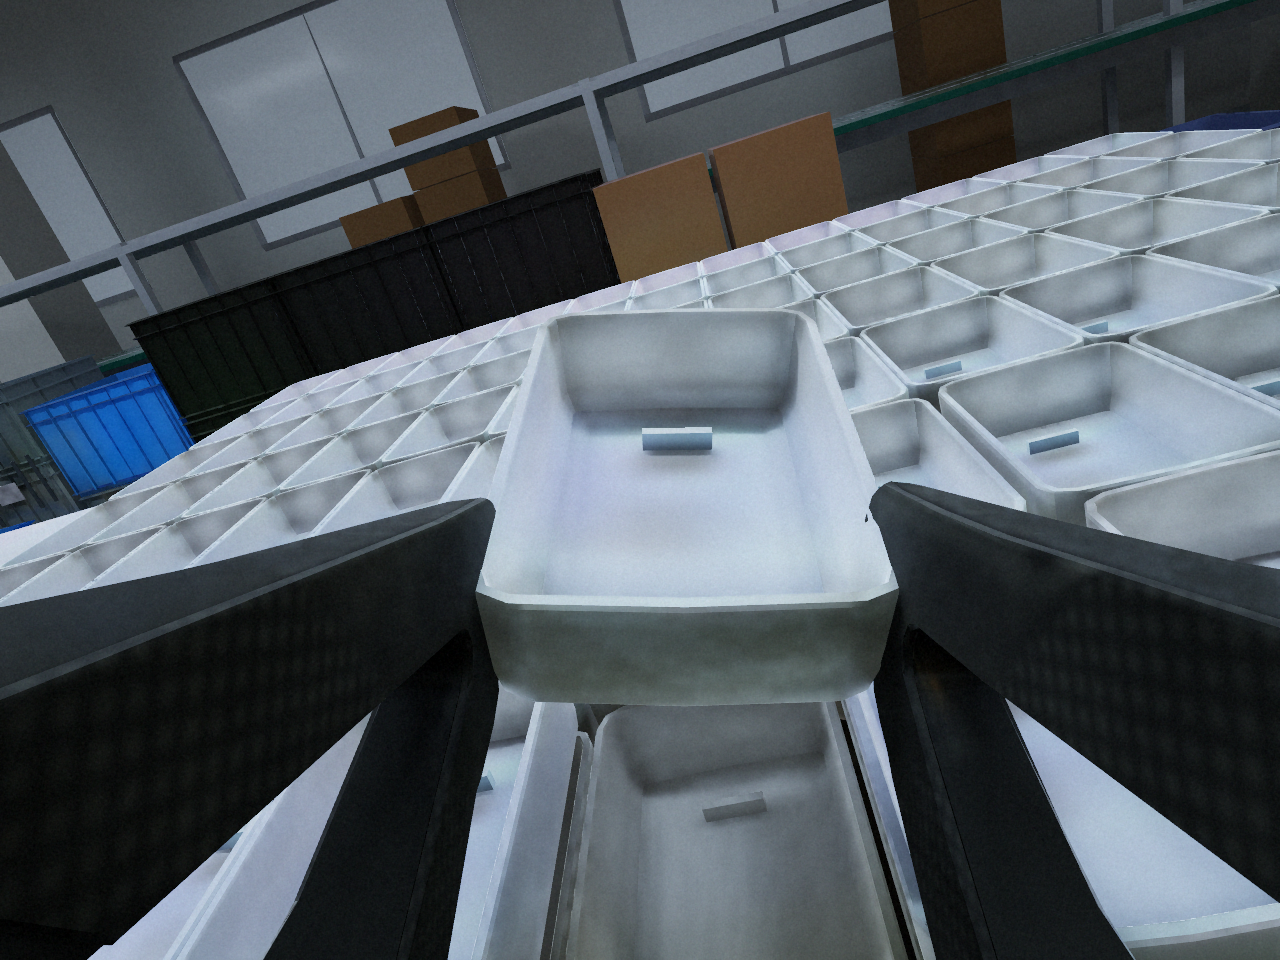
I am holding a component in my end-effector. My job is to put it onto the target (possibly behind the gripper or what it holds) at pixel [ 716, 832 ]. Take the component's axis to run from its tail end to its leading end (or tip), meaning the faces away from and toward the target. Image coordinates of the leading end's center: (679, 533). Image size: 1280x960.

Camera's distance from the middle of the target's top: 11.1 cm
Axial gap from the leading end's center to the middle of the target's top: 37.7 mm

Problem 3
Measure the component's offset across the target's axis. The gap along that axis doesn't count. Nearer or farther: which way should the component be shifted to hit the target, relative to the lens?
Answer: Nearer

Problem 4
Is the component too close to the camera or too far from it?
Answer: Too far
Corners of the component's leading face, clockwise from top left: (568, 420), (785, 417), (859, 715), (513, 715)

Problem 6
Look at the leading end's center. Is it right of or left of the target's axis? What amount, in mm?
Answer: Right, 7.9 mm

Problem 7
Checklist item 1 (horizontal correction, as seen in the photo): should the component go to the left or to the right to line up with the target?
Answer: Left
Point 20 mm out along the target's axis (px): (674, 717)
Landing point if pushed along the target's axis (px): (749, 751)

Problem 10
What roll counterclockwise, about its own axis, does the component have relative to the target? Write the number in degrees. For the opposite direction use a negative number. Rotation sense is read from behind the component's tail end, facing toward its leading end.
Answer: -1.1
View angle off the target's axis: 42.5°

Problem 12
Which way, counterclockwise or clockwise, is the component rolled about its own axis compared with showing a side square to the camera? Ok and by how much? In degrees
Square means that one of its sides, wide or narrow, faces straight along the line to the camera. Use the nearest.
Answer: Counterclockwise, 1.0°
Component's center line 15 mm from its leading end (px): (679, 435)
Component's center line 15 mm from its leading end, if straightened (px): (645, 427)

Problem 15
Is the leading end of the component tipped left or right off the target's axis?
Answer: Left

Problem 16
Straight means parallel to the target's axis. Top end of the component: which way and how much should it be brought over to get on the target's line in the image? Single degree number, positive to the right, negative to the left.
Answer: -12.4°

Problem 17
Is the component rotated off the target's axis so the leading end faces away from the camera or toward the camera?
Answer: Away
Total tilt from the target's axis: 20.1°
